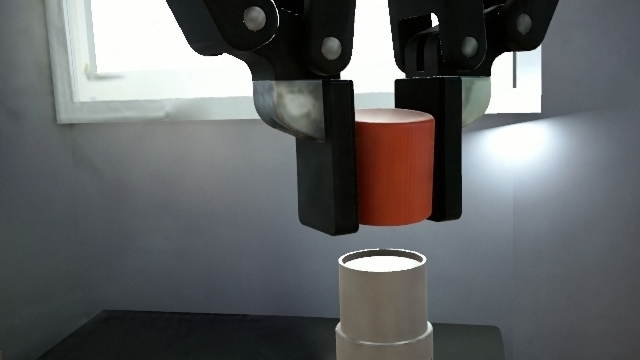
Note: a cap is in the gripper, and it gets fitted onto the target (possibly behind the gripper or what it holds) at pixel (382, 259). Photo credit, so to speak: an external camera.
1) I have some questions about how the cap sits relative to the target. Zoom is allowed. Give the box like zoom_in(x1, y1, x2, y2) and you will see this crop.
zoom_in(220, 90, 490, 360)
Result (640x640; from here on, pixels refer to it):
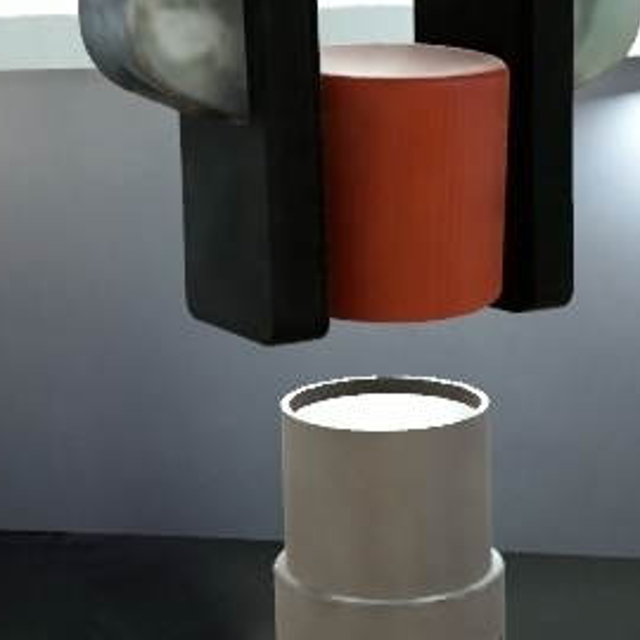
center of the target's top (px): [384, 401]
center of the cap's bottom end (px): [379, 285]
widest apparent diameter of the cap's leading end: 242 px
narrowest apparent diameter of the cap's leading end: 71 px
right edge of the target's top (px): [489, 399]
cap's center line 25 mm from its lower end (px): [385, 63]
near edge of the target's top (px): [385, 430]
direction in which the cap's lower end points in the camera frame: [-0.01, 0.97, 0.25]
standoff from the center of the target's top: 14.2 mm
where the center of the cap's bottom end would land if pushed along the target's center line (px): [382, 409]
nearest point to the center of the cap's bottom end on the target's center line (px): [381, 279]
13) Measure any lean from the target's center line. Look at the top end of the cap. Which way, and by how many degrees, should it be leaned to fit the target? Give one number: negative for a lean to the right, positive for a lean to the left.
+3°
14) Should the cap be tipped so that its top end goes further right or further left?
left
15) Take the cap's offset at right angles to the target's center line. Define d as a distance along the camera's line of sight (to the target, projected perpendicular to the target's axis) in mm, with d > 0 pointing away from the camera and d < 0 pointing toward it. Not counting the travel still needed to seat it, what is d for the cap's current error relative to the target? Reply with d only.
-3.6
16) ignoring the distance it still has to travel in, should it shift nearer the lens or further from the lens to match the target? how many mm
further from the lens, 3.6 mm
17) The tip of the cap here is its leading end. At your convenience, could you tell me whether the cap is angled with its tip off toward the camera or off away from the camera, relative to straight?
Away
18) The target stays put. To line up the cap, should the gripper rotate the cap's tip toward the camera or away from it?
Rotate the tip 6° toward the camera.
